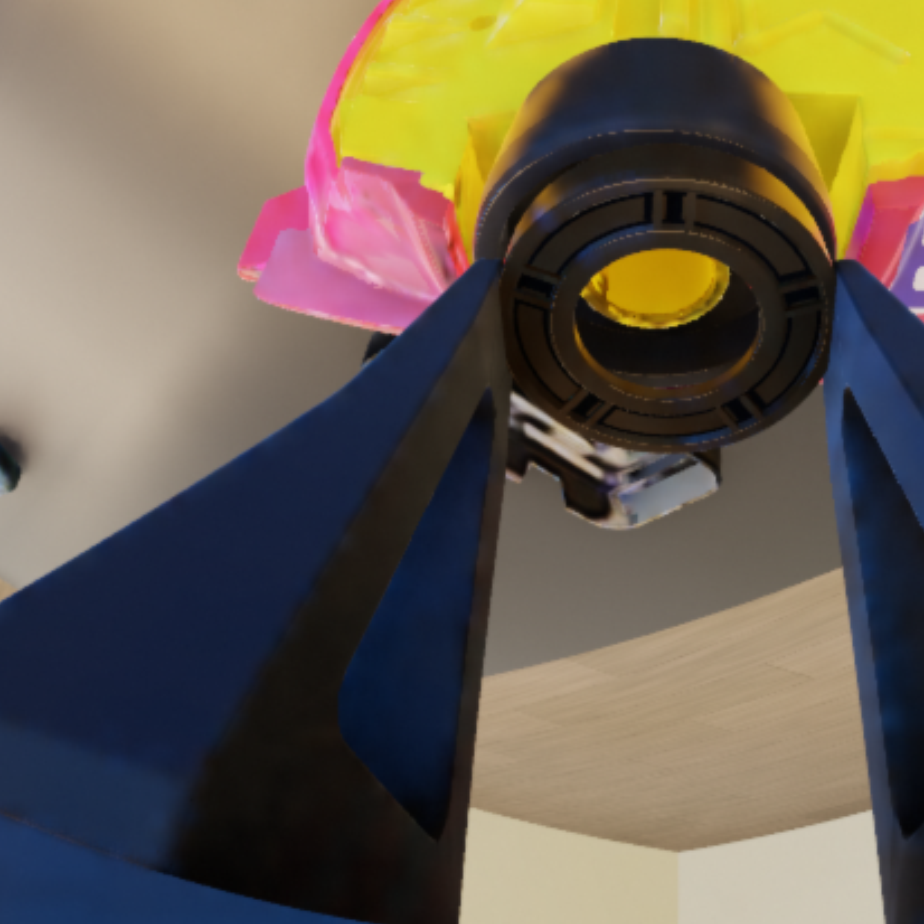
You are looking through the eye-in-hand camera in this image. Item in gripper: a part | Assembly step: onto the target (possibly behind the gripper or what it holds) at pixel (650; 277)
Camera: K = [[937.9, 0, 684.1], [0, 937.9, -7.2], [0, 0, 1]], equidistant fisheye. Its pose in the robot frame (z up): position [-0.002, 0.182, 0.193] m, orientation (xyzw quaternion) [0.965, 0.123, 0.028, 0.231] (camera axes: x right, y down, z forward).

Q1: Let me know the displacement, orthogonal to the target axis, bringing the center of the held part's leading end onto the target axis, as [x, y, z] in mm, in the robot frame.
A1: [-1.0, -5.3, 0.0]
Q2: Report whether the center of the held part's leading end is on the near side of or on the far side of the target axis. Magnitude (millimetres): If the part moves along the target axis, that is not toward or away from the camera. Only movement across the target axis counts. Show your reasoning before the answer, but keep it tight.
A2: Leading end at (667, 287), target at (650, 277)
Gap along the axis ≈ 6.8 mm
Pushed straight on, it lands at (668, 249)
Its miss has a component of 28.2 px to the near side
Scale that way ≈ 5.71 px/mm
Offset = 28.2 / 5.71 = 4.9 mm
So: near side, 4.9 mm
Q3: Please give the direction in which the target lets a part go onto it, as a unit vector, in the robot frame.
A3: [0.00, 0.00, -1.00]
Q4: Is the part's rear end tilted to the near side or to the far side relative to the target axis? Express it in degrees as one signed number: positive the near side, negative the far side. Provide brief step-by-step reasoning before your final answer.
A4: If it were straight, the part would be seen about 45° from end-on
It's seen about 34° from end-on
Its rear end leans 45 - 34 = 11° to the near side, so its leading end points to the far side
So: 11
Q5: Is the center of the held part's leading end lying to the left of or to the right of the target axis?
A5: right
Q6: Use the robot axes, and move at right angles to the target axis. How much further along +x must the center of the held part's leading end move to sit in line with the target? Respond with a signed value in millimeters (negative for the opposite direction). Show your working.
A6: Move right ≈ -2.1 mm, along [0.98, 0.21, 0.00]
Move to the far side ≈ 4.9 mm, along [0.21, -0.98, 0.00]
x: -2.1 × 0.98 + 4.9 × 0.21 = -1.0 mm
So: -1.0
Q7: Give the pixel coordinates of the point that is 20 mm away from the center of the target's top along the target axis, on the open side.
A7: (645, 399)
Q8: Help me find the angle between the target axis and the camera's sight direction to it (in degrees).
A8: 44°
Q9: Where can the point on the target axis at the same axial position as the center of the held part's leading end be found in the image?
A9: (649, 315)
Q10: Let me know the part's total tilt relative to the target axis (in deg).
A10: 11°
